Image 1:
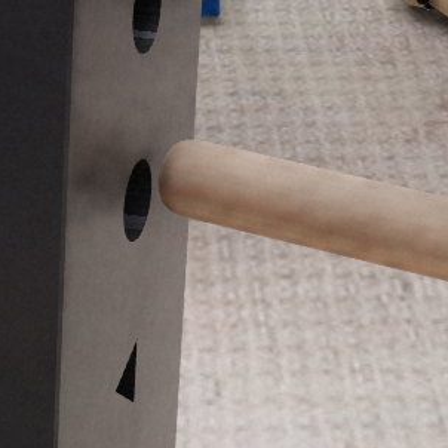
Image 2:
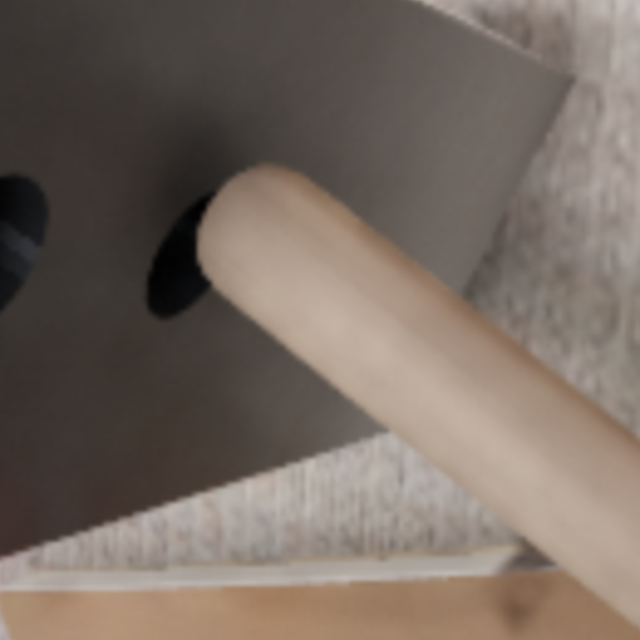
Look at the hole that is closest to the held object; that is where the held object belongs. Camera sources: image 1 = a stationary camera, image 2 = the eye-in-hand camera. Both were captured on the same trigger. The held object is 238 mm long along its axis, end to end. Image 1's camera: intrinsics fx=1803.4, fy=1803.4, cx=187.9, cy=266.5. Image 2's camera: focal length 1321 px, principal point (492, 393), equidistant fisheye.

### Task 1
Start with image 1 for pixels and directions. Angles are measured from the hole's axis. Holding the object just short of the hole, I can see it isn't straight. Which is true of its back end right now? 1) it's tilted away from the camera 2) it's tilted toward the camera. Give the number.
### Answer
2
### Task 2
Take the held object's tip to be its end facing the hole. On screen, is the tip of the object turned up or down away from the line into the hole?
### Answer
up
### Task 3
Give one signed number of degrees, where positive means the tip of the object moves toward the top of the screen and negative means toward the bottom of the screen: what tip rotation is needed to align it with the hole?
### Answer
-5
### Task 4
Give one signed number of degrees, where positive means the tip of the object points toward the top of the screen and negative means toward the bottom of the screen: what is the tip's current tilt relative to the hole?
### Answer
5
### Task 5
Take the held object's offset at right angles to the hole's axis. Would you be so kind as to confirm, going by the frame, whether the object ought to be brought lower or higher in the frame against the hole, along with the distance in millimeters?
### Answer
Lower, 6.0 mm
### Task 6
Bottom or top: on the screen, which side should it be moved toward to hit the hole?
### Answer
bottom
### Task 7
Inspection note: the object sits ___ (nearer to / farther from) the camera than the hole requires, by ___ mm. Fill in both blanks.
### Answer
Farther from, 6.2 mm
